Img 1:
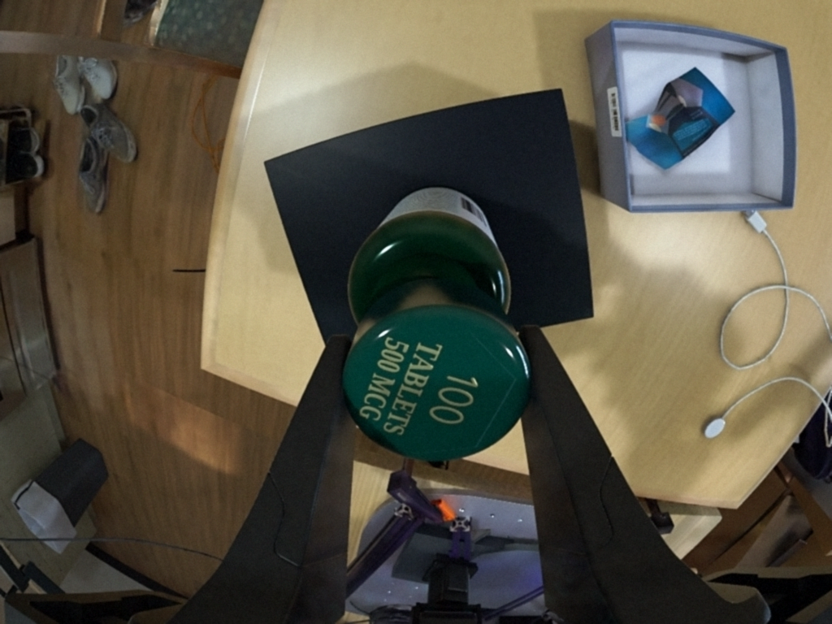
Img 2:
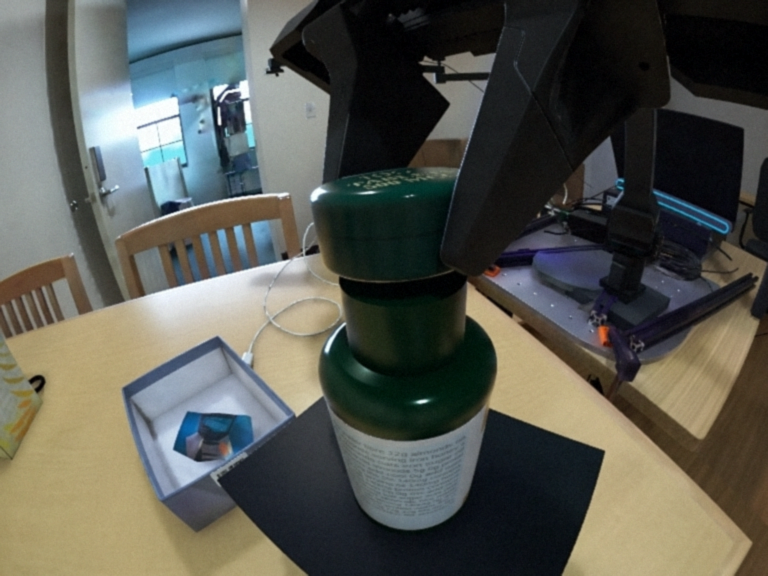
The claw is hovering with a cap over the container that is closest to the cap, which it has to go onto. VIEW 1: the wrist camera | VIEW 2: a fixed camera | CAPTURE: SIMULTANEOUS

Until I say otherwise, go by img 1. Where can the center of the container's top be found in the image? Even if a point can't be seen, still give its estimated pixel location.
(421, 334)
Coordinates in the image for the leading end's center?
(435, 354)
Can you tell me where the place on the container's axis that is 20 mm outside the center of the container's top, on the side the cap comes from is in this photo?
(414, 379)
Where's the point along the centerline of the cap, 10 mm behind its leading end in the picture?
(436, 377)
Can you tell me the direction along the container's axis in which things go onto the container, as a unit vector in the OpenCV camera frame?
[0.09, -0.41, 0.91]
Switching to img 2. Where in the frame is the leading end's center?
(401, 249)
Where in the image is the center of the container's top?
(402, 272)
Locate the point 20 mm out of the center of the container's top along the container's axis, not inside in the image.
(397, 190)
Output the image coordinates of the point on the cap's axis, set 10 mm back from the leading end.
(397, 209)
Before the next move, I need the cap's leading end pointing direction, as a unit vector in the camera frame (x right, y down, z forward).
[0.12, 0.90, 0.43]
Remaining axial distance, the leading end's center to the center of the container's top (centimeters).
0.4 cm
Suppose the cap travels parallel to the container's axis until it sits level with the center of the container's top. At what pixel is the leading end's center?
(402, 264)
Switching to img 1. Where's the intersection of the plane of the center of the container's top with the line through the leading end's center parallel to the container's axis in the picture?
(436, 346)
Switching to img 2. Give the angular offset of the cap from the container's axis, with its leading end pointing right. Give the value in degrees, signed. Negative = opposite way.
2
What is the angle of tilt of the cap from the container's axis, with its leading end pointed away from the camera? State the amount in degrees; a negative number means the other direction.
-3
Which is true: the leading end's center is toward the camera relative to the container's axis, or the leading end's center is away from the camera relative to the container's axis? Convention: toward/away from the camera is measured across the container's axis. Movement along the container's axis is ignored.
away
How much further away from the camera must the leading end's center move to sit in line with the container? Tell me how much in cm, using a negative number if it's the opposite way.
-0.5
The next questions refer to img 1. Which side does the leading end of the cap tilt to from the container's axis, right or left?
left
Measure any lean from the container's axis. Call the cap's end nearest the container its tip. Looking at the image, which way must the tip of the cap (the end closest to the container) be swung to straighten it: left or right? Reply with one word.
right
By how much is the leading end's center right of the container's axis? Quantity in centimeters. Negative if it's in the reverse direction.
0.4
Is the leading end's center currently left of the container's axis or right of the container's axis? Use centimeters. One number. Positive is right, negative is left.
0.4
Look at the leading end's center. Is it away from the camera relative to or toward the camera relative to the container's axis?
away
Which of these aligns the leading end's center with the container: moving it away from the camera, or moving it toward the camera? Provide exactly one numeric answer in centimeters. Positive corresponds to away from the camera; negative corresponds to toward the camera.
-0.3
